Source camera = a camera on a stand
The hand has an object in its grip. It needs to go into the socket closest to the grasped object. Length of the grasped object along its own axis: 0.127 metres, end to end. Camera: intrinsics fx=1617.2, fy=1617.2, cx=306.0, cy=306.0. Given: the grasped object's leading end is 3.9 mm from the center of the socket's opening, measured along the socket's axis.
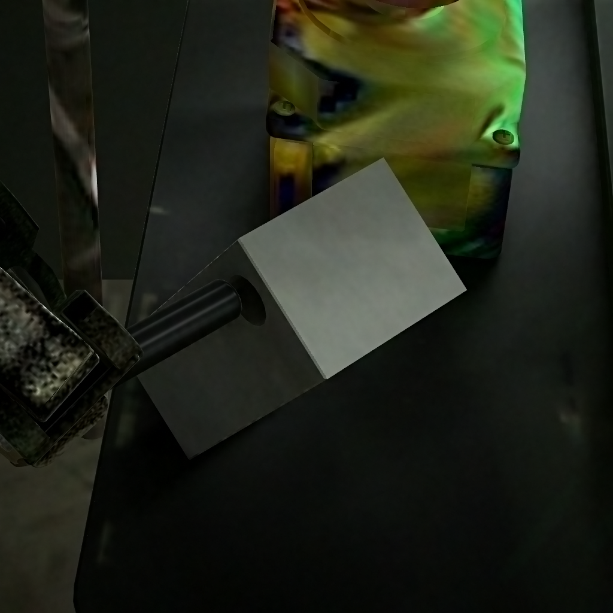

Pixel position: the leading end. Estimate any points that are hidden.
[230, 296]

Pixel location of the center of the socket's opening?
[247, 300]

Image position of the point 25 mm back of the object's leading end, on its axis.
[150, 341]

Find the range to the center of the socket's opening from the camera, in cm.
39.8 cm

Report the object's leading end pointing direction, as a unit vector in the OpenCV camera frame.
[0.74, -0.43, 0.52]

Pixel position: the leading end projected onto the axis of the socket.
[235, 307]

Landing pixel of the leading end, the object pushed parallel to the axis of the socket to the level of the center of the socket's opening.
[242, 289]

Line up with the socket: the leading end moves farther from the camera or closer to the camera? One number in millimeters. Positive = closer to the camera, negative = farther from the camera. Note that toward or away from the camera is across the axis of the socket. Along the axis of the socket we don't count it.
-1.0

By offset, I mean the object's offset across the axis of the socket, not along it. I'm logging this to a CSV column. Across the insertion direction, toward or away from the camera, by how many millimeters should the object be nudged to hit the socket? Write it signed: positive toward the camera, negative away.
-1.0

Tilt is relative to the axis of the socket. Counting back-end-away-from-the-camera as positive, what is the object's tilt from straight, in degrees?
-2 degrees

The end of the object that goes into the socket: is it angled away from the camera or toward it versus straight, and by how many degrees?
Away from the camera, 2°

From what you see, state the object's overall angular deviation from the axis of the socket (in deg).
2°
